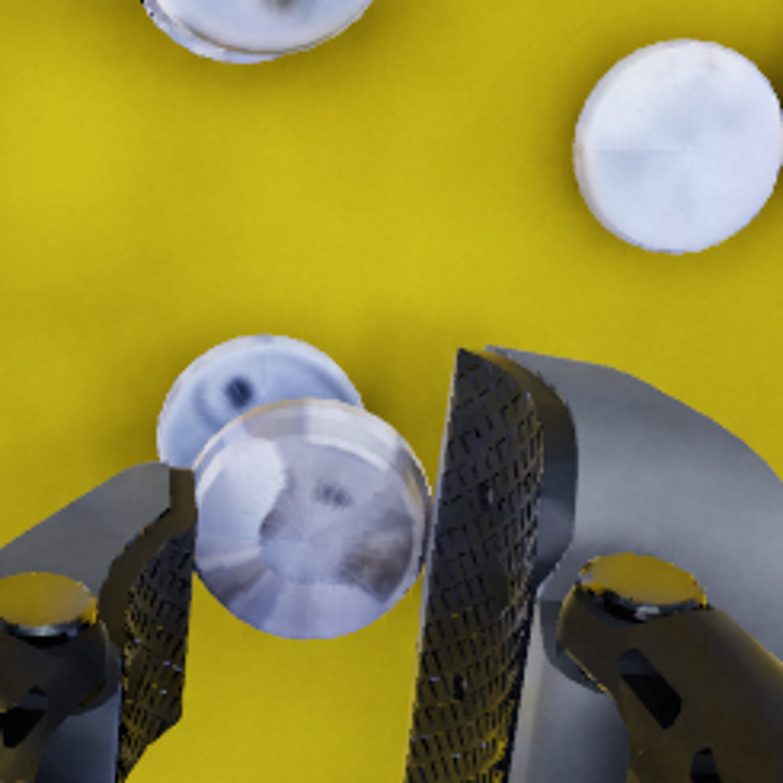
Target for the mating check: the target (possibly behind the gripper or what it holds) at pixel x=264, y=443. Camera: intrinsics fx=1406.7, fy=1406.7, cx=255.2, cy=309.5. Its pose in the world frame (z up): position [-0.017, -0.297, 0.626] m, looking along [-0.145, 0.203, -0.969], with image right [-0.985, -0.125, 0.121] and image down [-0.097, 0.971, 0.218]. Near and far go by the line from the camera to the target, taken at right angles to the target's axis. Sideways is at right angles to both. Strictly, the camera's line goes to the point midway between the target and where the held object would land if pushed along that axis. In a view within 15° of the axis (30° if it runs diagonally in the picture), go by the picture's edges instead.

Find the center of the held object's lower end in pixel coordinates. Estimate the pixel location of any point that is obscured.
(307, 510)
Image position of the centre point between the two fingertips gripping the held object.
(305, 527)
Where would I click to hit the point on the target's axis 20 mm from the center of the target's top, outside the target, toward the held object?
(287, 500)
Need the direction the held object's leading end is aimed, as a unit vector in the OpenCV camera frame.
[0.03, -0.31, 0.95]
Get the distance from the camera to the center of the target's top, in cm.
17.3 cm
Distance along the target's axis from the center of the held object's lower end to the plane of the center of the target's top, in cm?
2.58 cm
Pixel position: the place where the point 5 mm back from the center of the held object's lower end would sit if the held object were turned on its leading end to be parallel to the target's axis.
(315, 528)
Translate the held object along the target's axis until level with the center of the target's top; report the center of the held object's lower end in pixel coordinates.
(274, 435)
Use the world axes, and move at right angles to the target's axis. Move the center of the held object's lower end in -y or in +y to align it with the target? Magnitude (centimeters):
+y, 0.11 cm
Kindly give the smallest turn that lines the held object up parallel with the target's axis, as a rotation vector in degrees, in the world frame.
[7, -8, 0]
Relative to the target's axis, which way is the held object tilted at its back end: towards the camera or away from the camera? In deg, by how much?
away, 2 degrees
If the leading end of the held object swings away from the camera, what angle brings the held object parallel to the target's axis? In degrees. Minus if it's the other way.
2
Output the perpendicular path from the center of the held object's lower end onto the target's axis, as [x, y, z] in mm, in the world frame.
[1.1, 1.1, 0.0]
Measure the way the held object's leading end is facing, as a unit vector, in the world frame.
[-0.14, -0.12, -0.98]
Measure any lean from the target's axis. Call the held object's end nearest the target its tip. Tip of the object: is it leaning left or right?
Right.
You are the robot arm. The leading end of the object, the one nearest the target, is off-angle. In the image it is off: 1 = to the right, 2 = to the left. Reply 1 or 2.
1
